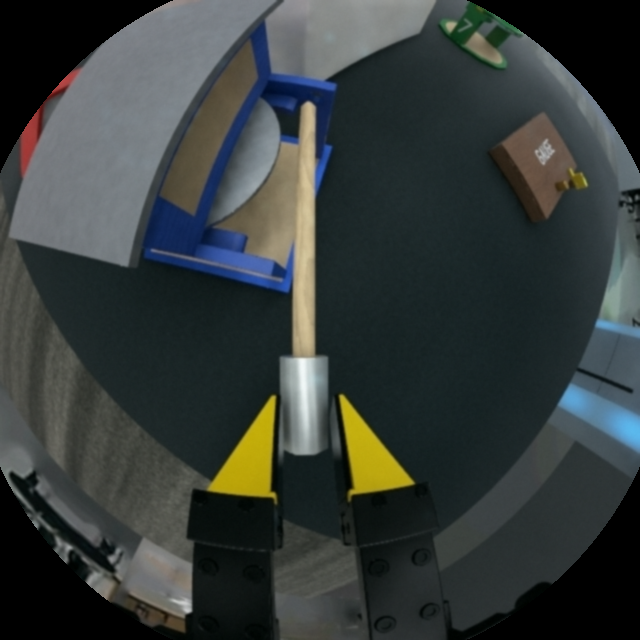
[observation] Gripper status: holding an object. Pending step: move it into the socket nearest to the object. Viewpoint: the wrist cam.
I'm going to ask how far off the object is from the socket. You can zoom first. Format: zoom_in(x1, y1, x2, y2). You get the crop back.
zoom_in(250, 60, 350, 160)
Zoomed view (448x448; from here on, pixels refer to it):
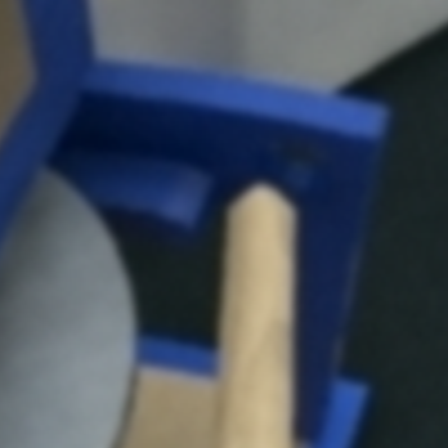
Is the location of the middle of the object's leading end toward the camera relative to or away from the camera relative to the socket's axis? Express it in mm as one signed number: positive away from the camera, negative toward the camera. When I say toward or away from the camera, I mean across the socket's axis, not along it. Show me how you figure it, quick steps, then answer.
Leading end at [262, 195], socket at [293, 171]
Gap along the axis ≈ 14.8 mm
Pushed straight in, it lands at [293, 127]
Its miss has a component of 41.8 px toward the camera
Scale that way ≈ 4.37 px/mm
Offset = 41.8 / 4.37 = 9.6 mm
So: -9.6
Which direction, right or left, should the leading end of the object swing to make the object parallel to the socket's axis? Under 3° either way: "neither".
right
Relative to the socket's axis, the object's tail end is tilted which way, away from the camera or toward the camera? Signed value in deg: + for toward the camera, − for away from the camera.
+17
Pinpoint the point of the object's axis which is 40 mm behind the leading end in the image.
[254, 383]
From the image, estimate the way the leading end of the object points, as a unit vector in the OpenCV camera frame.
[0.00, -1.00, 0.09]
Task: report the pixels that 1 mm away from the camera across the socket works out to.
4.2
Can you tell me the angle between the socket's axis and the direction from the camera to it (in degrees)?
48°
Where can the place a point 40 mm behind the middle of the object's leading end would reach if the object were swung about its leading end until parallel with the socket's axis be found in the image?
[166, 424]
